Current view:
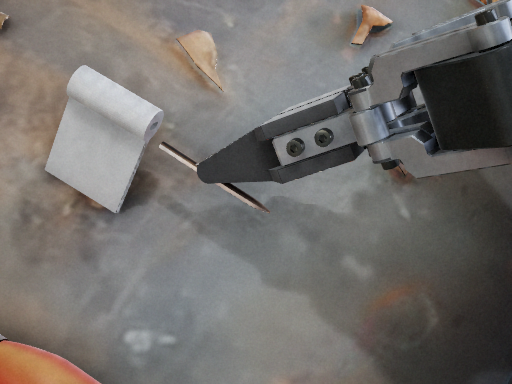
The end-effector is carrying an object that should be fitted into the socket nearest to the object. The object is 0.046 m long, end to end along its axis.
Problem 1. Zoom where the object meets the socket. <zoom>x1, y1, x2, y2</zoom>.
<zoom>120, 80, 220, 180</zoom>
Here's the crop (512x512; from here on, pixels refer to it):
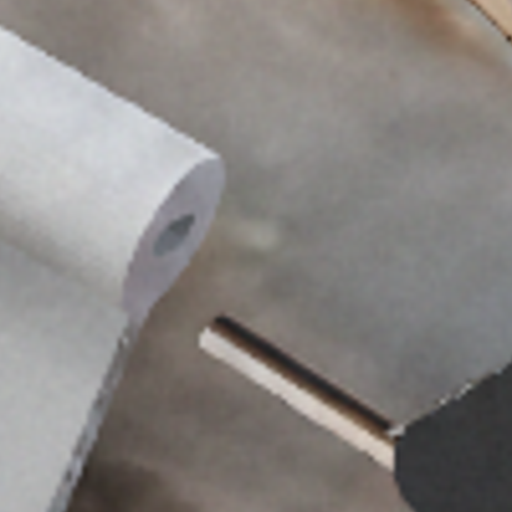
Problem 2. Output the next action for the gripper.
Move the object 4.0 mm toward the top of the picture and 4.6 mm to the near side. Then slide it straight in.
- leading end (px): (211, 327)
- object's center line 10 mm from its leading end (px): (330, 402)
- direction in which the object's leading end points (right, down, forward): [-0.84, -0.53, 0.15]
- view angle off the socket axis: 73 degrees
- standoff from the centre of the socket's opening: 4.3 mm
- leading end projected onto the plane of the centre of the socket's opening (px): (160, 296)
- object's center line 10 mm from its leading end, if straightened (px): (332, 399)
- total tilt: 2 degrees
